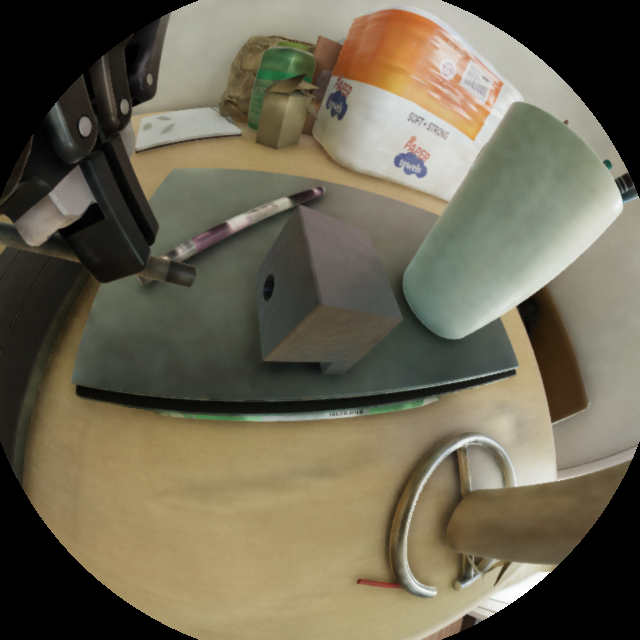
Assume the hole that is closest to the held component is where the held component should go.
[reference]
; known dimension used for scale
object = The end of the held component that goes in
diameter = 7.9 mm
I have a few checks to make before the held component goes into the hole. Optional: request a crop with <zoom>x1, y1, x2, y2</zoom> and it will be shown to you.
<zoom>130, 180, 320, 370</zoom>
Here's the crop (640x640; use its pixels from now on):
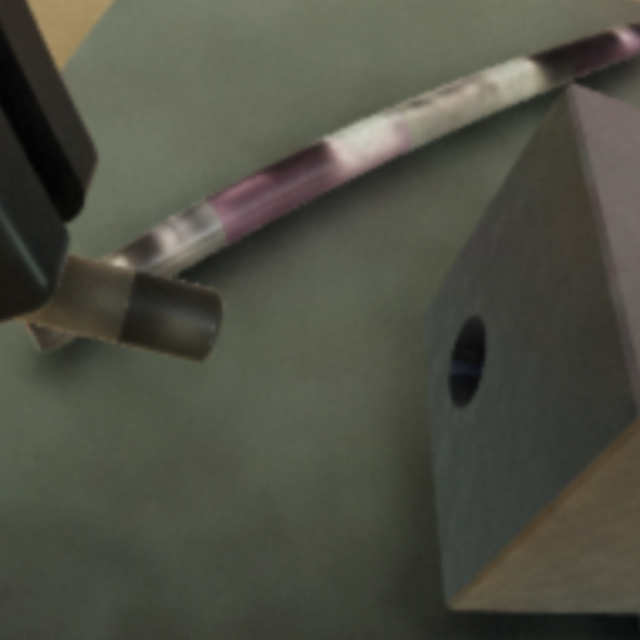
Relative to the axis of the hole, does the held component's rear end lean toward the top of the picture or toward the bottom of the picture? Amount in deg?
up, 5 deg
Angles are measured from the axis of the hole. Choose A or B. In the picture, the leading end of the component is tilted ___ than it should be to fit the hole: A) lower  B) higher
A
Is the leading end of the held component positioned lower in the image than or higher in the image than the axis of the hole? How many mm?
lower, 1 mm
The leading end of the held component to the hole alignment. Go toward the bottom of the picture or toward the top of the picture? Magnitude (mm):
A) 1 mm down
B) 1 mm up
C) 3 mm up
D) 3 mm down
B
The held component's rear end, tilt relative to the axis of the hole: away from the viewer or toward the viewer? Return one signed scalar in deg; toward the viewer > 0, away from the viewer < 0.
6
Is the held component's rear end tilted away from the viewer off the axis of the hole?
no
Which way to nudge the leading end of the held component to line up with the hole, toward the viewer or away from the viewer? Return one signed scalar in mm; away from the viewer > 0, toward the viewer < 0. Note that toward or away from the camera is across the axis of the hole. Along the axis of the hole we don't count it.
-5
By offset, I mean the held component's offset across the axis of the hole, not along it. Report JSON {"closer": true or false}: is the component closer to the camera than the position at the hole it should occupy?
{"closer": false}
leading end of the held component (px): (216, 328)
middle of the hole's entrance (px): (466, 361)
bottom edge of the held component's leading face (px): (207, 365)
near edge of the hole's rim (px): (484, 364)
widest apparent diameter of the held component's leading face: 75 px
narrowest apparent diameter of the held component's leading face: 10 px
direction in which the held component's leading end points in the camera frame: [0.75, 0.17, 0.64]
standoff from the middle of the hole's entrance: 28 mm
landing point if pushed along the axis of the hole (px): (451, 366)
